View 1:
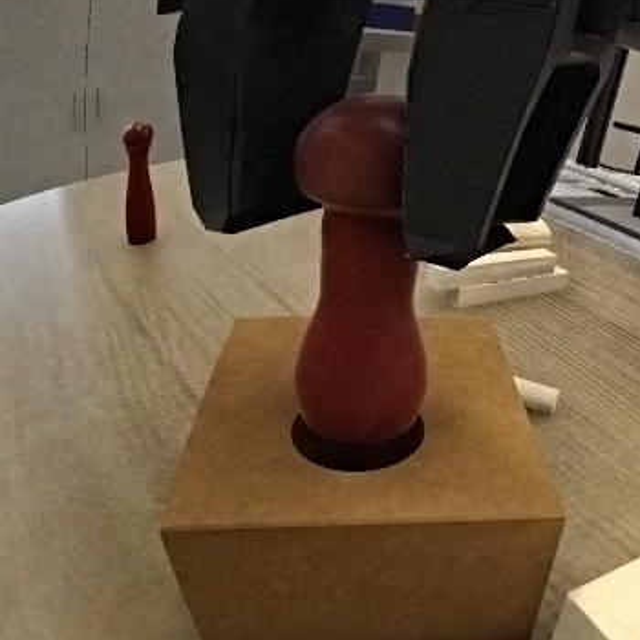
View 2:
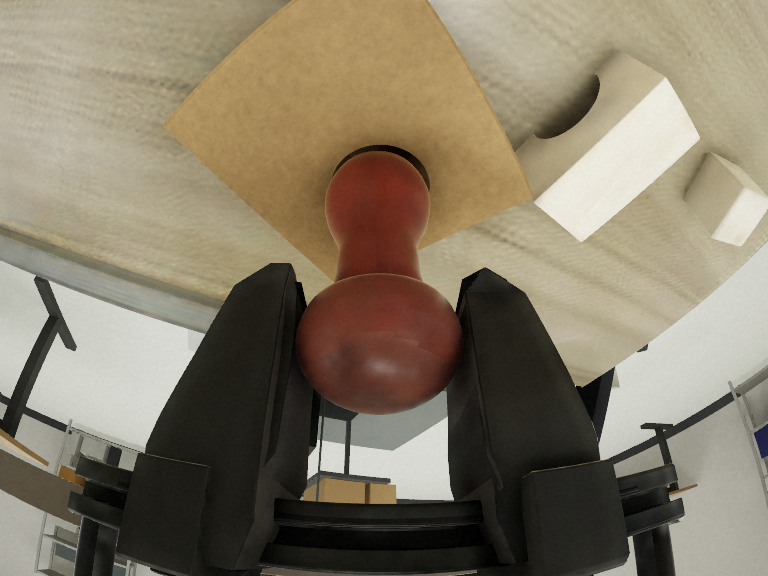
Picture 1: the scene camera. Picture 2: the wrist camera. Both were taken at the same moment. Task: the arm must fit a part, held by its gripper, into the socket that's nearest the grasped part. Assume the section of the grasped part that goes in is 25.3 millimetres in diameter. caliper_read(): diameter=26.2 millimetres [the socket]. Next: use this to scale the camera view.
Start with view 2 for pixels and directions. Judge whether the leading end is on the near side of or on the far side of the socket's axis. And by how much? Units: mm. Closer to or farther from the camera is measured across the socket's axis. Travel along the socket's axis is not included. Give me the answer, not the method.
2 mm to the near side
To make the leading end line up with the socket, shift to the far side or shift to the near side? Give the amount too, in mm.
2 mm to the far side
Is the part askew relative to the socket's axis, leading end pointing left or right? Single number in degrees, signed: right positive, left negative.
-1
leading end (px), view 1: (359, 409)
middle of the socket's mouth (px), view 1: (357, 428)
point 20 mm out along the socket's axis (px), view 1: (359, 334)
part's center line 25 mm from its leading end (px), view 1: (367, 287)
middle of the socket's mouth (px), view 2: (380, 188)
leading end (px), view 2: (377, 189)
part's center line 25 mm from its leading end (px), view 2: (378, 255)
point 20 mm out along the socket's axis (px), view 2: (379, 237)
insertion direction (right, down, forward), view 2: [0.00, -0.75, 0.66]
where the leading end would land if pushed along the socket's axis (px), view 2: (377, 183)
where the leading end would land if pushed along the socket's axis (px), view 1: (359, 422)
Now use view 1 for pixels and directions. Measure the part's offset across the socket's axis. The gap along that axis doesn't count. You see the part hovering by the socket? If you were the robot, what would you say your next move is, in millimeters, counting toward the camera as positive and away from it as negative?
+2 mm
